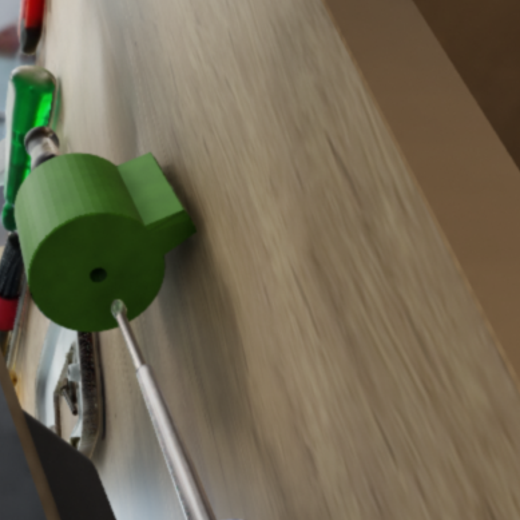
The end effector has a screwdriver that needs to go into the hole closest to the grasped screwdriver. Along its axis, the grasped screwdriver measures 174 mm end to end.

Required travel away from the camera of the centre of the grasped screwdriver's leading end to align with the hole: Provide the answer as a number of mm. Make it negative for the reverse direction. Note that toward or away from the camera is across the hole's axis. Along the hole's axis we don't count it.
-4
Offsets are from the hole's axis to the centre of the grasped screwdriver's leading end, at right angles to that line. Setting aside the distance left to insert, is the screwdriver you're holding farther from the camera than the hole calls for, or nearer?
Farther
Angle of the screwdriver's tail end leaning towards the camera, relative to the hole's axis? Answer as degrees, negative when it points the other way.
-1
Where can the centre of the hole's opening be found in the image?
[98, 275]
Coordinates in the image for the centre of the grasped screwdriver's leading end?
[116, 303]
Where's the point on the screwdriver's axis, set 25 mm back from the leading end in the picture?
[136, 354]
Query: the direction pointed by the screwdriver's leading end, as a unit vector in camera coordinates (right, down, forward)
[-0.29, -0.48, 0.83]
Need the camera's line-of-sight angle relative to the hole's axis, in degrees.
32°
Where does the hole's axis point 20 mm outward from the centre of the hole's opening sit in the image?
[110, 311]
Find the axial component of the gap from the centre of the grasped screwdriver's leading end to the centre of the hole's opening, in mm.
12 mm
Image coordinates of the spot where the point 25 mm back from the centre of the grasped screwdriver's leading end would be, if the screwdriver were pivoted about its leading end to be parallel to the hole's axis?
[134, 353]
